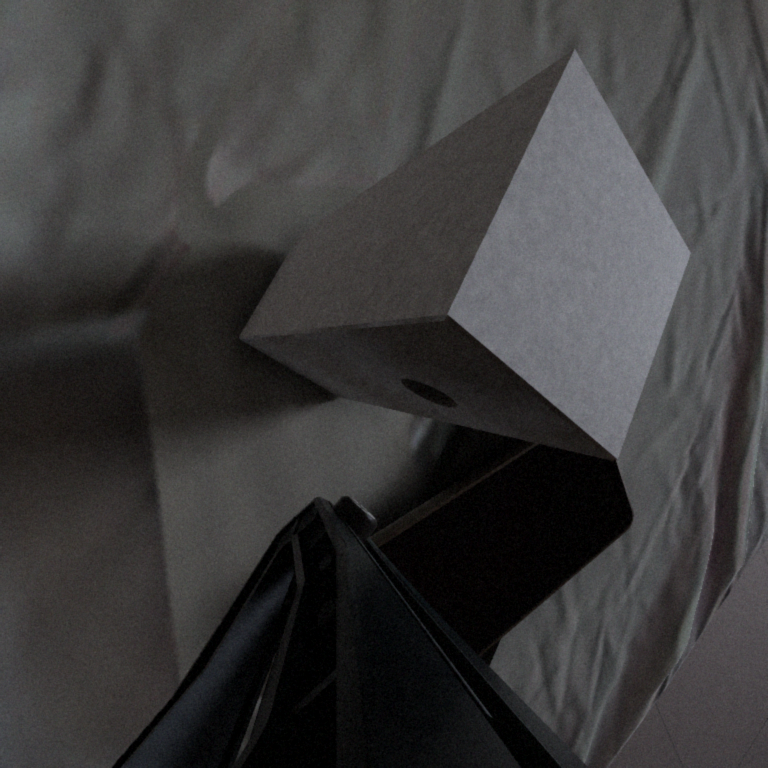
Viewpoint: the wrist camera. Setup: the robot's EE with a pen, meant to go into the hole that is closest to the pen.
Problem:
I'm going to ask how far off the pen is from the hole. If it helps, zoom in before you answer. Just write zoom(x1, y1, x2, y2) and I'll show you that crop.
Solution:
zoom(270, 310, 510, 550)
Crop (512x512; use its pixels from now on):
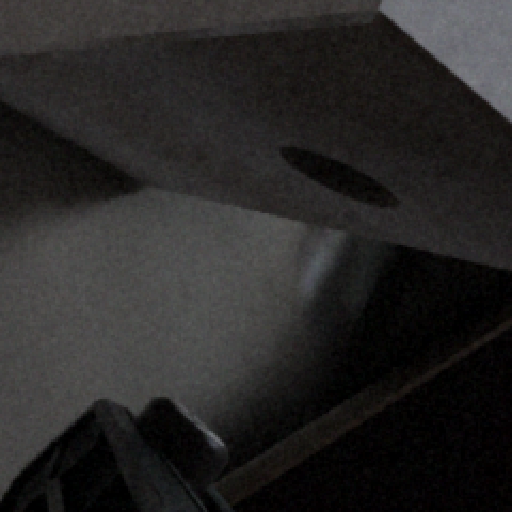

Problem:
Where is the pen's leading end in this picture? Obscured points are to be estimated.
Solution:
(196, 422)

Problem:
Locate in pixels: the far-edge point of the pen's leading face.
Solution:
(199, 418)

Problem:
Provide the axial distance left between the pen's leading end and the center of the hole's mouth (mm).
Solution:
29.3 mm

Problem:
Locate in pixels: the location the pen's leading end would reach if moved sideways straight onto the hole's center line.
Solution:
(219, 431)

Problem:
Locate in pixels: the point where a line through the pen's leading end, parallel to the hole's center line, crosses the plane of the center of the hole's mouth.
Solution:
(319, 164)

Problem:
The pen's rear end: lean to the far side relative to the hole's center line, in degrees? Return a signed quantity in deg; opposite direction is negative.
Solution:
-1

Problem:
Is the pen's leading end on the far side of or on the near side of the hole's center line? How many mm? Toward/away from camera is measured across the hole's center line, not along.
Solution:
near side, 2.0 mm

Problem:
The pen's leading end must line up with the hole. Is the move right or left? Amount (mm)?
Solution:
right, 2.4 mm

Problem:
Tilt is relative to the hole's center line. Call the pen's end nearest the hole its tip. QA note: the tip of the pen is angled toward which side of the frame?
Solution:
Right

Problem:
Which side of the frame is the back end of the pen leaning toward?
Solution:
Left
